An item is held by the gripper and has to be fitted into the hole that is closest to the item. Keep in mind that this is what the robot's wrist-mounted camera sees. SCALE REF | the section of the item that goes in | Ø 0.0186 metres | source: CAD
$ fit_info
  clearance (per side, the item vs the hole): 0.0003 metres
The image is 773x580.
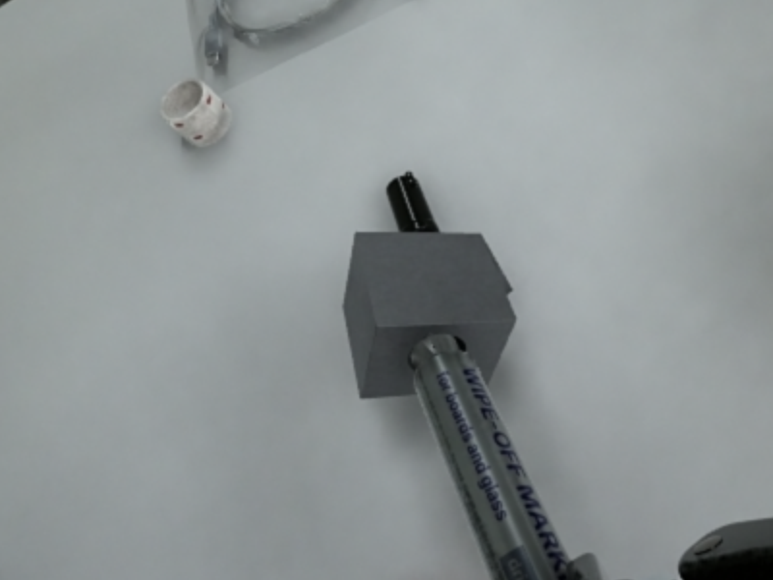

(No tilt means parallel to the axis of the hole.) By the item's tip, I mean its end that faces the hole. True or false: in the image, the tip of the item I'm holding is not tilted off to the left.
False
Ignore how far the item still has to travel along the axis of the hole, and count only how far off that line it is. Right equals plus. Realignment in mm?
1.1 mm
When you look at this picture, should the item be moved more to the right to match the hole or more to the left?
right
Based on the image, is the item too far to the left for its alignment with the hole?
Yes
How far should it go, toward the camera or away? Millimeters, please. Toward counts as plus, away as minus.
-12.9 mm
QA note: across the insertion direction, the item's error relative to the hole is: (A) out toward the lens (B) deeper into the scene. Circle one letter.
A
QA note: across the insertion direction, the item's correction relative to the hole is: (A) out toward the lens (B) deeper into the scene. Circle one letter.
B
